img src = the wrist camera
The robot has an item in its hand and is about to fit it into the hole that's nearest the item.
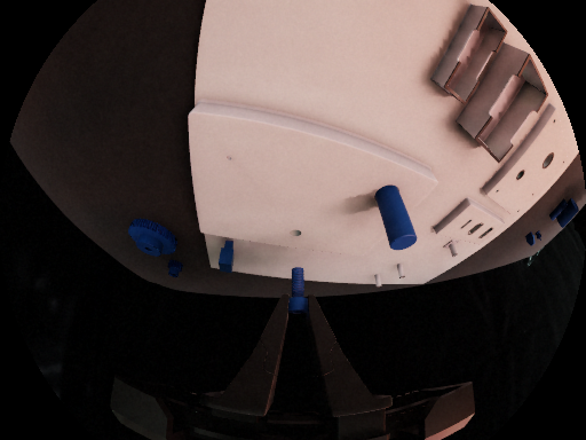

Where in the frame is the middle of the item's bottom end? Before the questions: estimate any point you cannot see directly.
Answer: [297, 269]

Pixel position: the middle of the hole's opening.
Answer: [295, 233]

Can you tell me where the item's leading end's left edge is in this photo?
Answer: [291, 269]

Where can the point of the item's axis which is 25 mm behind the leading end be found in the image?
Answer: [297, 306]

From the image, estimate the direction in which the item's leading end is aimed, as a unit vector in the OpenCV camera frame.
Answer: [0.01, -0.80, 0.60]

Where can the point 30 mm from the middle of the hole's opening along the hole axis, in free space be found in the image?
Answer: [295, 269]

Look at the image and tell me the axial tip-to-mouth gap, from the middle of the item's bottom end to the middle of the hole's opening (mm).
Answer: 32.1 mm

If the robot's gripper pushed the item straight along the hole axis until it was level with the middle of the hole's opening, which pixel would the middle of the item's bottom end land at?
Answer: [297, 229]

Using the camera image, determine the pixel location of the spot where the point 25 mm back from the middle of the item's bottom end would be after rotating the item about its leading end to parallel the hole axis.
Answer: [297, 306]

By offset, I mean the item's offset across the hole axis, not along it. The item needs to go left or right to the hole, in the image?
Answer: Left

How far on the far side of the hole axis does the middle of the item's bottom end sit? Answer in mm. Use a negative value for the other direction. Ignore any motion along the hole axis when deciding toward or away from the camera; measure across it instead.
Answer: -5.5

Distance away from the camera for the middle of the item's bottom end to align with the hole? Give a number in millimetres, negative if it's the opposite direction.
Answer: 5.5

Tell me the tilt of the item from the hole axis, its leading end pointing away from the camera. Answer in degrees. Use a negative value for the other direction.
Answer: 0
